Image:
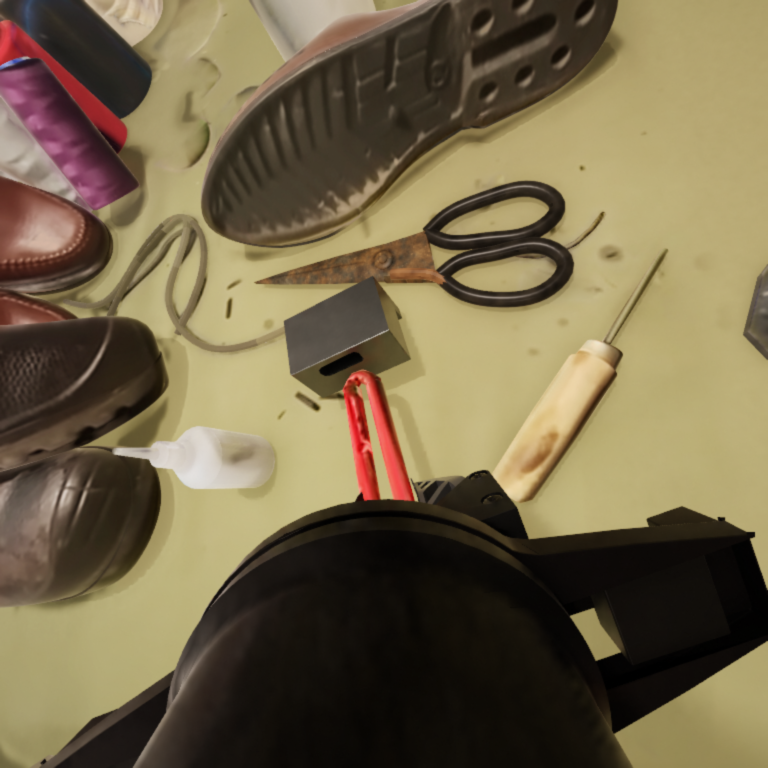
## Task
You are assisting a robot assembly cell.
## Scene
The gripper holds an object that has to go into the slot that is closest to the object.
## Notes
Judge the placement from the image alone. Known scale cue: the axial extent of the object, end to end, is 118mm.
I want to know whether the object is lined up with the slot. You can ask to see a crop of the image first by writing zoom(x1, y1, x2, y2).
zoom(260, 330, 460, 530)
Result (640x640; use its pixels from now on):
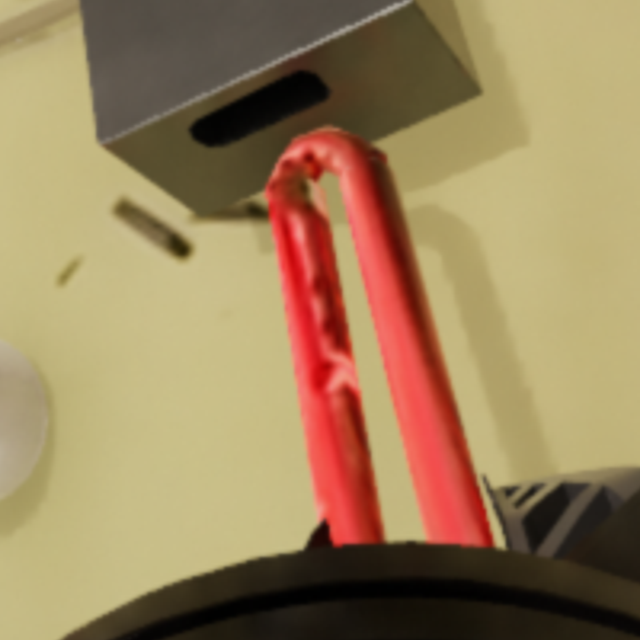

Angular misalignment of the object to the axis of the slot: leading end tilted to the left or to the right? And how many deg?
1° right

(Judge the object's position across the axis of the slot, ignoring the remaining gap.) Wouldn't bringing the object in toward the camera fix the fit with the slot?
Yes

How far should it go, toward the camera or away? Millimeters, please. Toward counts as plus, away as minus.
+5.2 mm

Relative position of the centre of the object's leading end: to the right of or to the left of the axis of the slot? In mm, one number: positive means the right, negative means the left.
8.5

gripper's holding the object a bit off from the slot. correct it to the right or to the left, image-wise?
to the left

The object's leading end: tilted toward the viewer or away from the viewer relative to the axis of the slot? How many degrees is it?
4° toward
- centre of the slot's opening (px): x=257, y=111
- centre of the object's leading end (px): x=314, y=133
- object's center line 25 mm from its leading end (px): x=342, y=268
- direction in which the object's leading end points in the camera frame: [-0.20, -0.87, 0.45]
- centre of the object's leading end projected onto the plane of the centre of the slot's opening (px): x=311, y=117
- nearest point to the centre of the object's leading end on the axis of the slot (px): x=260, y=127
